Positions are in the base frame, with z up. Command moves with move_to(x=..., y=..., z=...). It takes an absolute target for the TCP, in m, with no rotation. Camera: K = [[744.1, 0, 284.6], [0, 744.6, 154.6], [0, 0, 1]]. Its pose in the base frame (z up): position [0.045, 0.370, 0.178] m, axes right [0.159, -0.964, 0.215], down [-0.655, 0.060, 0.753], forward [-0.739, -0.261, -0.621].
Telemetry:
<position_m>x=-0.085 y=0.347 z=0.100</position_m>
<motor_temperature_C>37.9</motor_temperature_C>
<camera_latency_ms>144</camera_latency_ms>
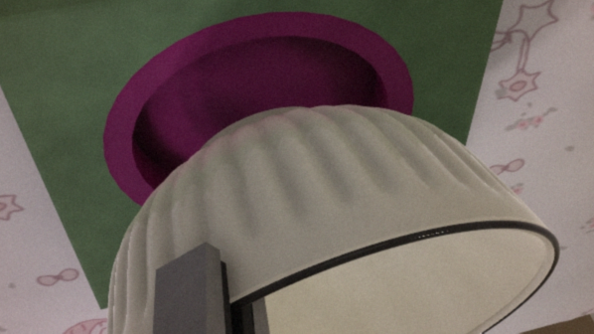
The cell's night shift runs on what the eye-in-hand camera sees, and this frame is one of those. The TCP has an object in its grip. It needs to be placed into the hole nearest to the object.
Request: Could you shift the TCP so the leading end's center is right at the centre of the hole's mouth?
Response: move_to(x=-0.084, y=0.346, z=0.093)
